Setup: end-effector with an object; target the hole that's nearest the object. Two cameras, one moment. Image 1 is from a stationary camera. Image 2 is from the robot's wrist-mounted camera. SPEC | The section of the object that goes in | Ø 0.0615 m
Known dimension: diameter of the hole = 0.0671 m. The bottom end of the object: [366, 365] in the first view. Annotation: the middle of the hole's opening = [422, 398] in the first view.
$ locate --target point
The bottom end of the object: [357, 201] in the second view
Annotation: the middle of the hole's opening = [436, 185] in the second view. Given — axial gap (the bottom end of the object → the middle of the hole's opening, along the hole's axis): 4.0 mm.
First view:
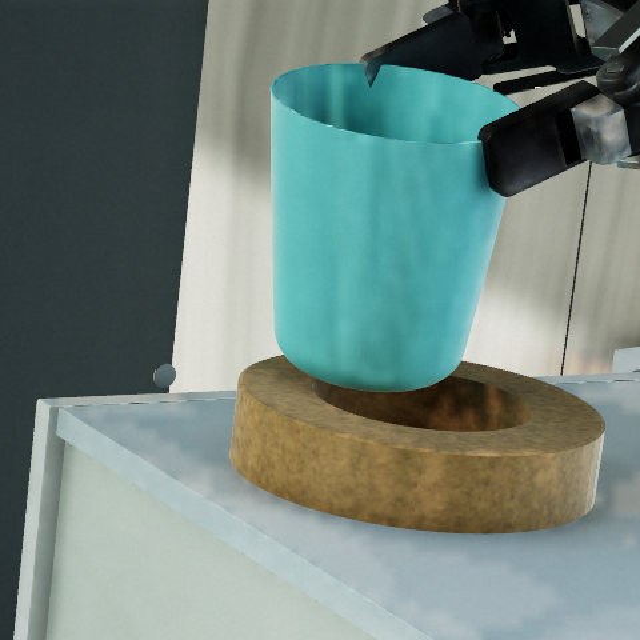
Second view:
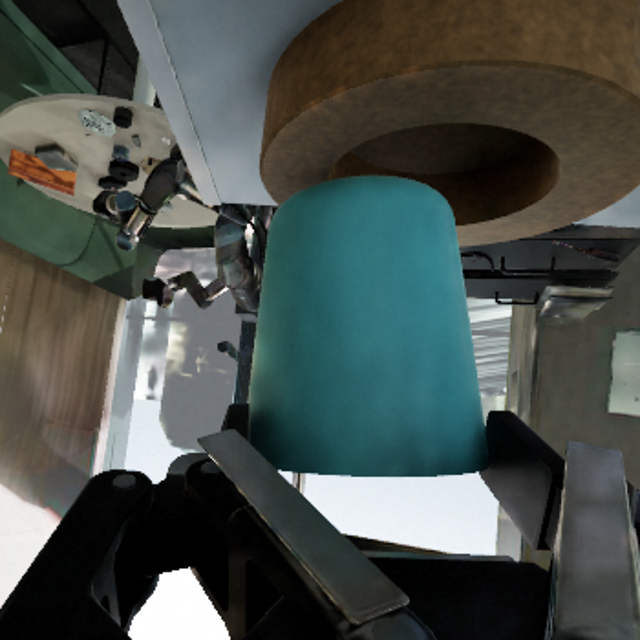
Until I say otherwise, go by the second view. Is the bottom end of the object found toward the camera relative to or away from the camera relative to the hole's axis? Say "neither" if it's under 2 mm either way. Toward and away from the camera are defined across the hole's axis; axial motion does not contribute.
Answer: Away
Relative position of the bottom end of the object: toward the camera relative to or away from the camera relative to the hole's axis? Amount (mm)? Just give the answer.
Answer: Away, 3.2 mm
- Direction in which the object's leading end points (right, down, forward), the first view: [-0.13, 0.90, 0.40]
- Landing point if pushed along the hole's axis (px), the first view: [364, 378]
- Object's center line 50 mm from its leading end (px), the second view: [359, 353]
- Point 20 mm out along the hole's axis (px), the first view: [431, 335]
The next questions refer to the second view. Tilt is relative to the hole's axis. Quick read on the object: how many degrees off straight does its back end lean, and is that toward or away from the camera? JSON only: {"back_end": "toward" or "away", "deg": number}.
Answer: {"back_end": "away", "deg": 5}
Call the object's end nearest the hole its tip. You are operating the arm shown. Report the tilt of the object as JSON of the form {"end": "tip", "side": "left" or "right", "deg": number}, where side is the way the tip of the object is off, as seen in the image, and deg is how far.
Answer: {"end": "tip", "side": "left", "deg": 5}
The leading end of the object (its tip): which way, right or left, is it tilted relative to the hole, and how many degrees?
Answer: Left, 5°
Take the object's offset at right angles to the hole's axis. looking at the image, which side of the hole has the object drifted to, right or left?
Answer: left
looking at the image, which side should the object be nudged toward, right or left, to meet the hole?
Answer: right
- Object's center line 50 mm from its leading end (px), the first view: [385, 211]
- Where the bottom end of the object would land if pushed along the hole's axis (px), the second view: [359, 189]
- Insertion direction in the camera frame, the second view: [0.11, -0.99, 0.11]
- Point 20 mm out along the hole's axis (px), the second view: [431, 247]
